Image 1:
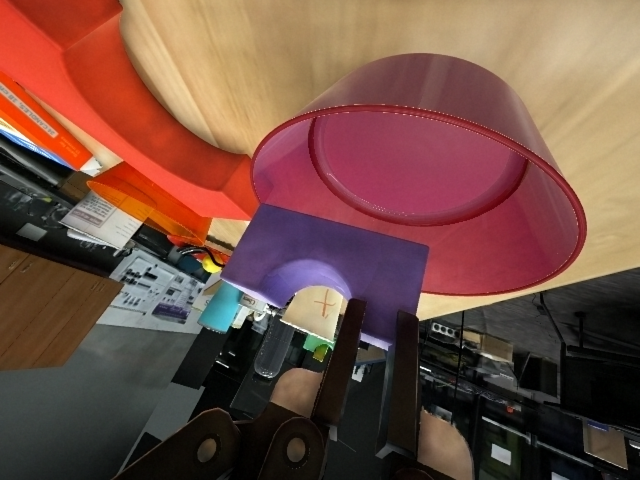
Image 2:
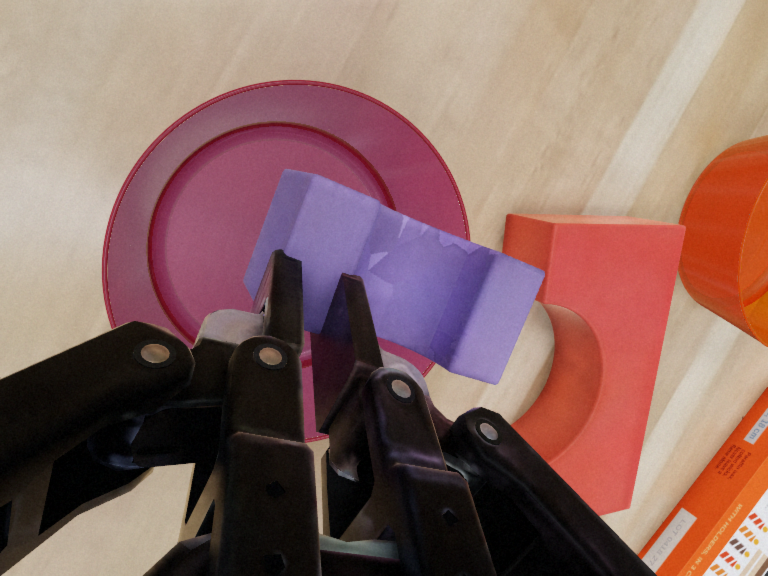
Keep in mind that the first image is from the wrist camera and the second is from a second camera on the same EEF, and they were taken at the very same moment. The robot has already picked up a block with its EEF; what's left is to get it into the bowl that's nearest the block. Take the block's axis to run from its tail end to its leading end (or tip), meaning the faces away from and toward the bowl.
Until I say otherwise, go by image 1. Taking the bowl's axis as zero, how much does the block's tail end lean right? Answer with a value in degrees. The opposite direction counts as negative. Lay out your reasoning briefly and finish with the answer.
Leading end at (339, 240)
30 mm back along its center line: (317, 298)
If it were straight, that would be at (316, 297)
The difference has a component of 1.1 px right
At about 2.26 px/mm, that's 1.1 / 2.26 = 0.5 mm
Its tail end leans asin(0.5 / 30) = 1° that way, so its leading end points left
So: 1
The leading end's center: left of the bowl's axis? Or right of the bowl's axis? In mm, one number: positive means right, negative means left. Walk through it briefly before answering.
Leading end at (339, 240), bowl at (377, 239)
Gap along the axis ≈ 0.8 mm
Pushed straight in, it lands at (340, 238)
Its miss has a component of 34.7 px left
Scale that way ≈ 2.19 px/mm
Offset = 34.7 / 2.19 = 15.8 mm
So: -15.8
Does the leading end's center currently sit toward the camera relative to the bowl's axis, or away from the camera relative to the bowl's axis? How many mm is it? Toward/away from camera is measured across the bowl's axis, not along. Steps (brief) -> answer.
Image 1: leading end at (339, 240), bowl at (377, 239)
Image 2: leading end at (369, 264), bowl at (309, 277)
Let g be the gap along the axis, d the offset away from image 1's camera, and s the offset to the right in image 1
s ≈ -15.9 mm
In image 1 it looks 6.0 mm out along the axis: 0.89 g + 0.45 d + 0.04 s = 6.0
In image 2 it looks -16.7 mm across the axis (down is positive): -0.96 d + 0.27 s = -16.7
Solving: g = 0.9 mm, d = 12.9 mm
So: Away, 12.9 mm
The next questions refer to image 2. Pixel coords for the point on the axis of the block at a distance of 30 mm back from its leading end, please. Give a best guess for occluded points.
(405, 285)
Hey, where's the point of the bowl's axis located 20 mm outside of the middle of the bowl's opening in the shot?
(326, 293)
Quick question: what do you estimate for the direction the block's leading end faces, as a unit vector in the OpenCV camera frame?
[-0.35, -0.24, 0.90]
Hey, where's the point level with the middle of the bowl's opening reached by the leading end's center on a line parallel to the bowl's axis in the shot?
(369, 264)
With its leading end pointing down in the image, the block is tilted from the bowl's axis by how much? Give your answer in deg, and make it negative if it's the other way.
0
